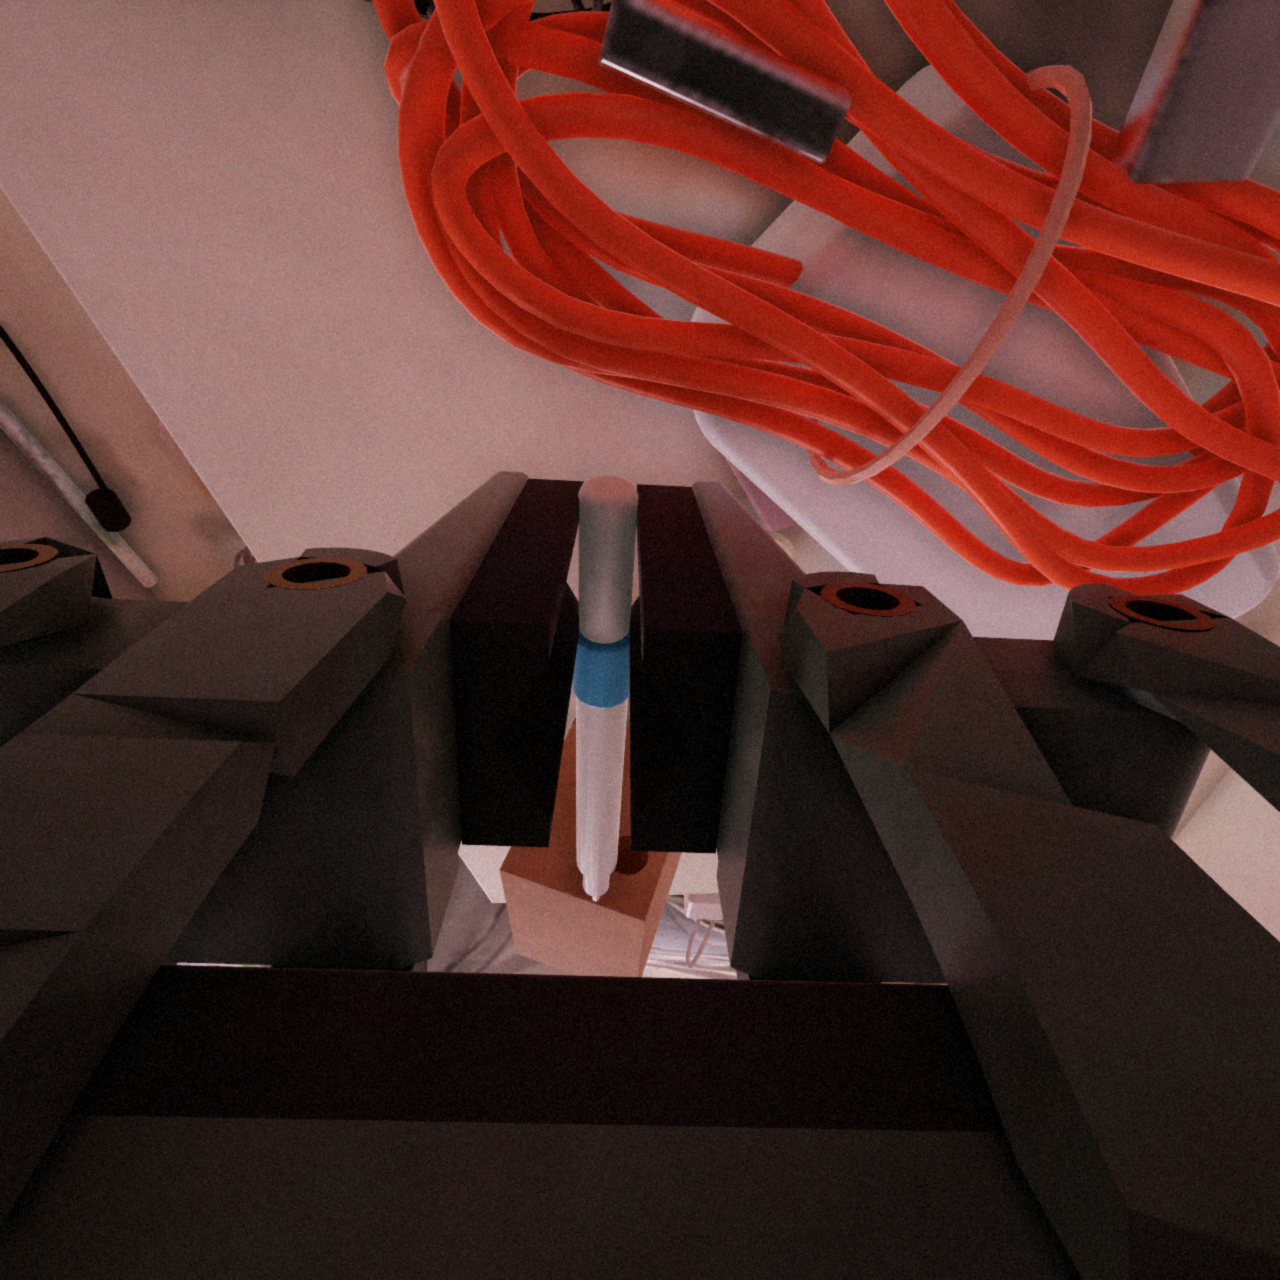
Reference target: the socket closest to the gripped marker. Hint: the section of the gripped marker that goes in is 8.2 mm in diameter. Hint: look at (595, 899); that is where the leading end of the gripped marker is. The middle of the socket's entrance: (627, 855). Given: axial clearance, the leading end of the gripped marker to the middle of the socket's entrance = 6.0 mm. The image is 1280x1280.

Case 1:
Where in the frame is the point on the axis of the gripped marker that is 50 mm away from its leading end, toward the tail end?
(600, 754)
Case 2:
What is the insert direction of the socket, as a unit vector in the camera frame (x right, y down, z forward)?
[-0.05, 0.68, 0.74]
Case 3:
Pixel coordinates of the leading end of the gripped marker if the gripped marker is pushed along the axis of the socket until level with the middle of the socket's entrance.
(595, 910)
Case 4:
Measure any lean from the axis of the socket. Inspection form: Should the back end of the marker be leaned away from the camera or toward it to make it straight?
The back end should be leaned 5° toward the camera.
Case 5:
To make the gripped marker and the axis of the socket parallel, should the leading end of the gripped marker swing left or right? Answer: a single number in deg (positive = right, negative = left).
0
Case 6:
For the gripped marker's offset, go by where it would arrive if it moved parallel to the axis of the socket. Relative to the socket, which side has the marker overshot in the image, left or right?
Left
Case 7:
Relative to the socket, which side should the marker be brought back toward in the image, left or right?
Right
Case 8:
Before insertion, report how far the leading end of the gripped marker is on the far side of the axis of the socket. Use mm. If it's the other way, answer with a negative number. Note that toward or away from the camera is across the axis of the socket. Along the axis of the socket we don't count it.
-14
